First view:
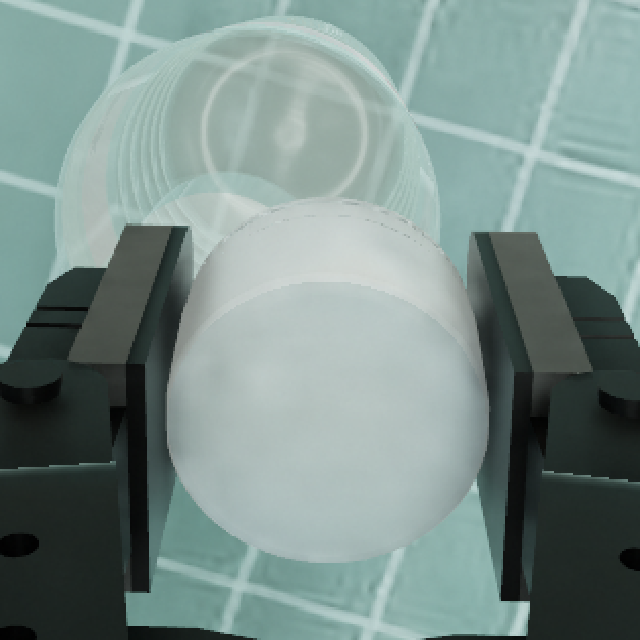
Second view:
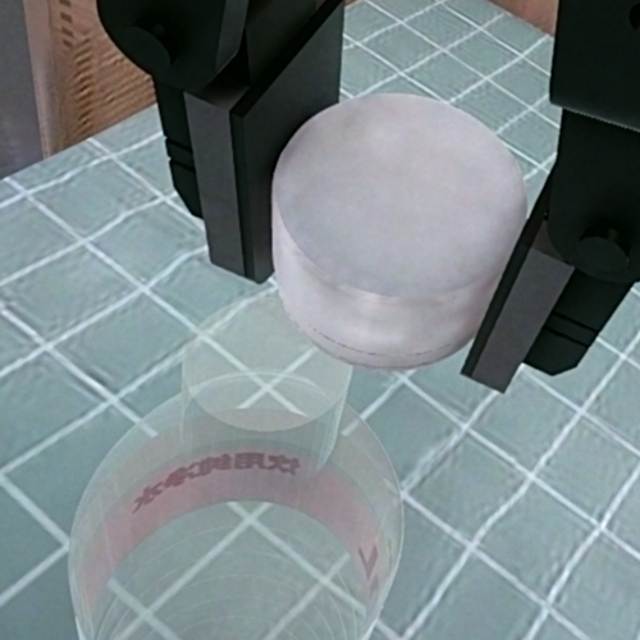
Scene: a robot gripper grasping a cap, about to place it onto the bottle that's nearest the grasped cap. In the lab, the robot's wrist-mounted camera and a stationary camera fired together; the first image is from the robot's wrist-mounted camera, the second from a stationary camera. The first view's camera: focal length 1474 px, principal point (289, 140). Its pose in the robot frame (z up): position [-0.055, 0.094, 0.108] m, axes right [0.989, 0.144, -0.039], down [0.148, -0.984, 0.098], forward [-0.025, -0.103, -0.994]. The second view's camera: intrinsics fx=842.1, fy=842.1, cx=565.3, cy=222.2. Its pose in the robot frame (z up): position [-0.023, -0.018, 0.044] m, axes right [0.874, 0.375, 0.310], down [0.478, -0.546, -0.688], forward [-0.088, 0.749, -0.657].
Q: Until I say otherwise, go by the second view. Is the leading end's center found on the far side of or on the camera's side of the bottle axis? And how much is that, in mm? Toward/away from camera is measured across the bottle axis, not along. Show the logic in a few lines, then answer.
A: The second view: leading end at (391, 270), bottle at (270, 359)
The first view: leading end at (327, 330), bottle at (215, 293)
Let g be the gap along the axis, d the offset away from the second view's camera, and s the offset to the right in the second view
s ≈ 14.7 mm
In the second view it looks 13.7 mm out along the axis: 0.57 g + 0.82 d - 0.07 s = 13.7
In the first view it looks -1.3 mm out along the axis: 0.22 g - 0.73 d - 0.64 s = -1.3
Solving: g = 29.2 mm, d = -2.3 mm
Answer: 2.3 mm to the camera's side
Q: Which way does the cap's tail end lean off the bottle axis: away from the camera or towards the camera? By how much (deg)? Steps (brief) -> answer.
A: If it were straight, the cap would be seen about 42° from end-on
It's seen about 29° from end-on
Its tail end leans 42 - 29 = 13° towards the camera, so its leading end points away from the camera
Answer: 13 deg towards
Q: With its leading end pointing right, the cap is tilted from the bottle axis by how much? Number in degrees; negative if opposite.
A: 3
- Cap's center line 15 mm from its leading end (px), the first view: (327, 398)
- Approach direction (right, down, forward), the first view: [0.04, -0.10, 0.99]
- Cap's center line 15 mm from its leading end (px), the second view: (401, 212)
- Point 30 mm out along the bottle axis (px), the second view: (287, 233)
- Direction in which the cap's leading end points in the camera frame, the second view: [-0.25, 0.53, 0.81]
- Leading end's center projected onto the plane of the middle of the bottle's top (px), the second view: (360, 385)
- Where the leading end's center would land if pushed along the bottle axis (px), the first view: (331, 278)
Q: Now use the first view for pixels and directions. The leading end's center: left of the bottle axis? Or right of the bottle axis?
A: Right
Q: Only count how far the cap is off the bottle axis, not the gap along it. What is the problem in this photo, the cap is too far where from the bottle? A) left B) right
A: B
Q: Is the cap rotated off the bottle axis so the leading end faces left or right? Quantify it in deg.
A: 0 deg
